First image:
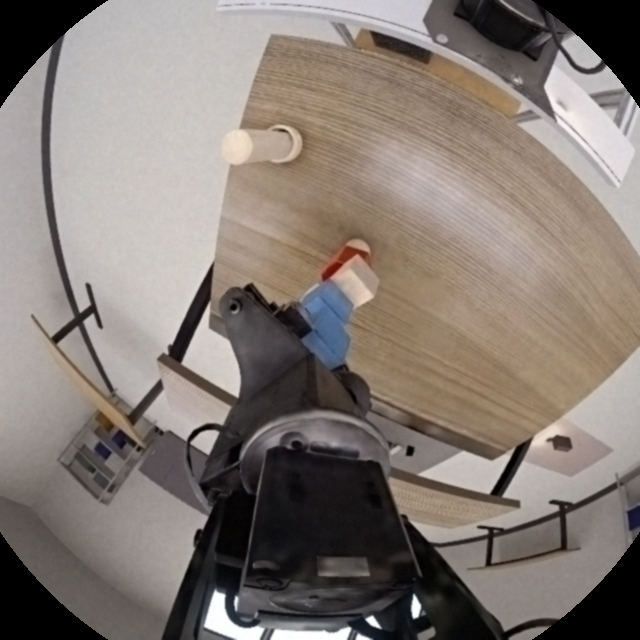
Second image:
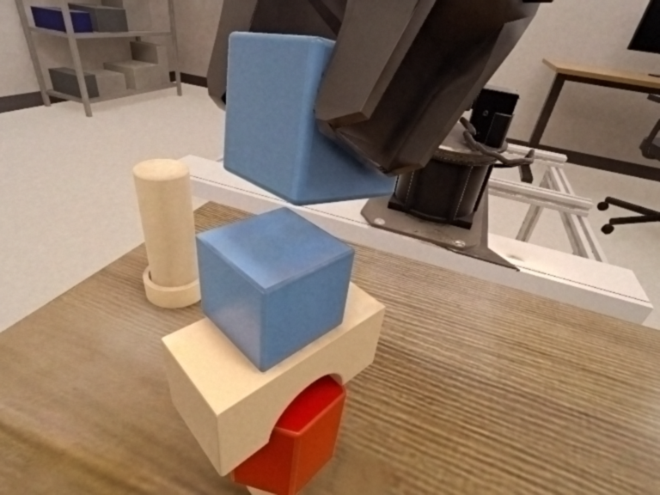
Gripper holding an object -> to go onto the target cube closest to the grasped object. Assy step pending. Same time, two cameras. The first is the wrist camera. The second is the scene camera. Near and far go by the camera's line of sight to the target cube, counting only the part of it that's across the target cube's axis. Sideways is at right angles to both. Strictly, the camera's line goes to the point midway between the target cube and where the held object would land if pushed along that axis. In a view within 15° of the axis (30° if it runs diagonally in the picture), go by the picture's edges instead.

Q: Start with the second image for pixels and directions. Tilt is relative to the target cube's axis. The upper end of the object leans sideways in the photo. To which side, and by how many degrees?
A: Right, 3°
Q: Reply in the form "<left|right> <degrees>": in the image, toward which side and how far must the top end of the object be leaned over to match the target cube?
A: left 3
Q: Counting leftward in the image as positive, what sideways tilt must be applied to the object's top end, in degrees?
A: 3°
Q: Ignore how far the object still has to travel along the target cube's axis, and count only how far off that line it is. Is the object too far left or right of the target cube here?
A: right
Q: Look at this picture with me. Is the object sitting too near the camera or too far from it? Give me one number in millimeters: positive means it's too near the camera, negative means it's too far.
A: -1.3 mm
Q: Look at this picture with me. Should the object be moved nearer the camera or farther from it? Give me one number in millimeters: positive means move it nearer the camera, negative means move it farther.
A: +1.3 mm
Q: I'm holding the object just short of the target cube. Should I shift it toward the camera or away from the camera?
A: I should shift it toward the camera.
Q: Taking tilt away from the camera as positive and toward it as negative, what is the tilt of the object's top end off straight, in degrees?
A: +9°
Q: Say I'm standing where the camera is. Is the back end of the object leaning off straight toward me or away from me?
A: Away
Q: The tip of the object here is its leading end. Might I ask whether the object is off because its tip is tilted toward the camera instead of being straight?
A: Yes
